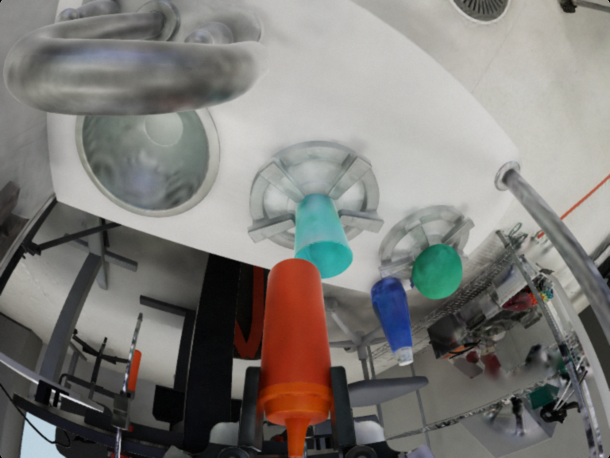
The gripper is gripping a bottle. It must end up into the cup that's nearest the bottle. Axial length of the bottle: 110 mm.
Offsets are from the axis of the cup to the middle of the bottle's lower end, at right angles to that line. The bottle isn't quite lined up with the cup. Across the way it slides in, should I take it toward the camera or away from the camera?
away
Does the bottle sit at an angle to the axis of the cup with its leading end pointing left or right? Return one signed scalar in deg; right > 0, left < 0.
-1
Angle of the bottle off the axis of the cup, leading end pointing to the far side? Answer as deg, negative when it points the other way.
14
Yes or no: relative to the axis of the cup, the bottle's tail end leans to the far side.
no
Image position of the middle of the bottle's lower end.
[294, 278]
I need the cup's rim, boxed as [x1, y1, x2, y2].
[295, 241, 351, 278]
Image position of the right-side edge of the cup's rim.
[351, 258]
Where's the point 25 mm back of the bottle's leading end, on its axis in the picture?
[295, 305]
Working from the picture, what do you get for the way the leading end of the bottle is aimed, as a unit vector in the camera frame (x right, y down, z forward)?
[-0.07, -0.48, 0.87]
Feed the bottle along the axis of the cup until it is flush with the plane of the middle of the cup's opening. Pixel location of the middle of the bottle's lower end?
[292, 245]
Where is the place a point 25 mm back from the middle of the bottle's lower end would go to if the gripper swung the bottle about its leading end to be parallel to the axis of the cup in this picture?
[296, 311]
